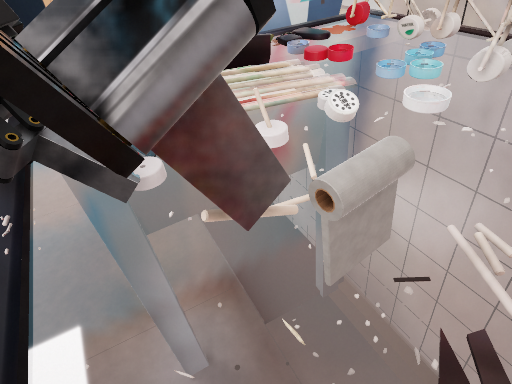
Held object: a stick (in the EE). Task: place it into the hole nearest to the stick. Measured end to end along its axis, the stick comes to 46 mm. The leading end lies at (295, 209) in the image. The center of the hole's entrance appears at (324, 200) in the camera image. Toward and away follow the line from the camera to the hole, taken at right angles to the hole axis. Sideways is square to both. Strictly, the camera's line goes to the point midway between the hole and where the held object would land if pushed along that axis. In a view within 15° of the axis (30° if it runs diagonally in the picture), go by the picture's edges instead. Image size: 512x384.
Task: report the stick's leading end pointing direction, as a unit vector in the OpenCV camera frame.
[0.74, -0.01, 0.67]

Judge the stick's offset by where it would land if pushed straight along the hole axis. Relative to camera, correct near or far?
Near

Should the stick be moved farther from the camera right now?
No

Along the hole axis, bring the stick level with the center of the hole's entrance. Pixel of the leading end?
(314, 197)

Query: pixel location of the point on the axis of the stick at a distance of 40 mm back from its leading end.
(218, 215)

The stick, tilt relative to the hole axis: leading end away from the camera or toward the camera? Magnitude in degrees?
away, 22 degrees

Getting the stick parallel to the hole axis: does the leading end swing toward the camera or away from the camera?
toward

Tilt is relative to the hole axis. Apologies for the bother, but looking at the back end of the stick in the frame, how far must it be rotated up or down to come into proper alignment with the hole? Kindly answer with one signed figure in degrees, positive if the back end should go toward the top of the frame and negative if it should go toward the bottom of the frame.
-18°

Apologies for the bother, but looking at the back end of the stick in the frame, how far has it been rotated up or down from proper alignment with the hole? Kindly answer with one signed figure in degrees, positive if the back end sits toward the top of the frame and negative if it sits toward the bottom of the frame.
+18°
